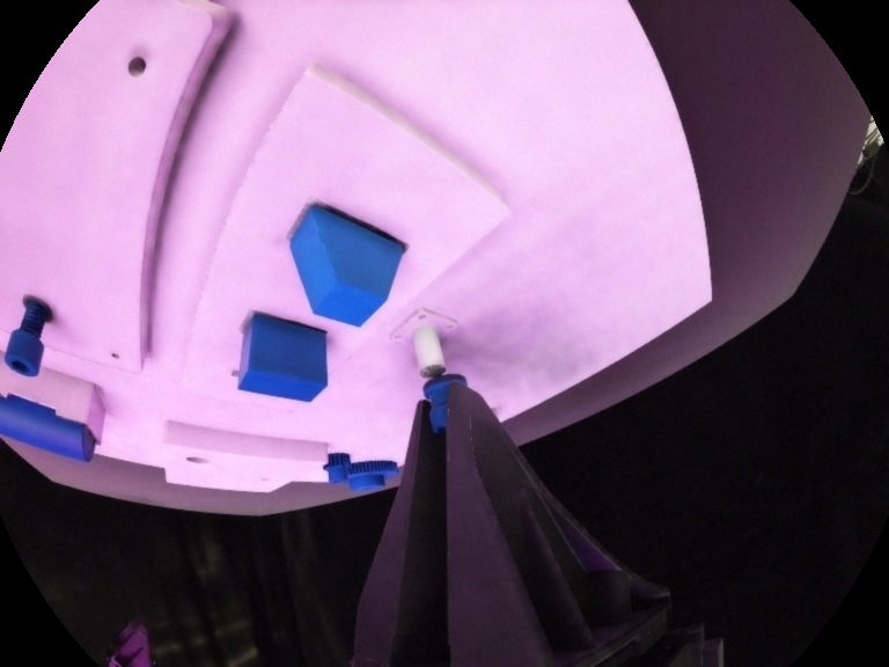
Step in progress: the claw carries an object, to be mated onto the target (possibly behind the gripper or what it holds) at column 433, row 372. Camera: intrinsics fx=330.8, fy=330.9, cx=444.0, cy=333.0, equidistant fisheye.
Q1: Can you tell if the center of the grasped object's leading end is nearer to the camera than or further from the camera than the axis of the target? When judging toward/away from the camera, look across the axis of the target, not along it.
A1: Further
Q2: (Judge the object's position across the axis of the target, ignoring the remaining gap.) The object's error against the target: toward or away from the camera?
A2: Away
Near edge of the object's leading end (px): [442, 374]
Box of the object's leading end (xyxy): [422, 372, 466, 392]
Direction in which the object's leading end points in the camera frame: [-0.21, -0.84, 0.50]
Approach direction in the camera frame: [-0.21, -0.83, 0.52]
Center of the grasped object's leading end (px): [444, 383]
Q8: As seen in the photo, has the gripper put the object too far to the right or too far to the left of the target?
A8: It has put it too far to the right.
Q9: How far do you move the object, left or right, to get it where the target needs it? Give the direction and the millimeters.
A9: 2.6 mm left
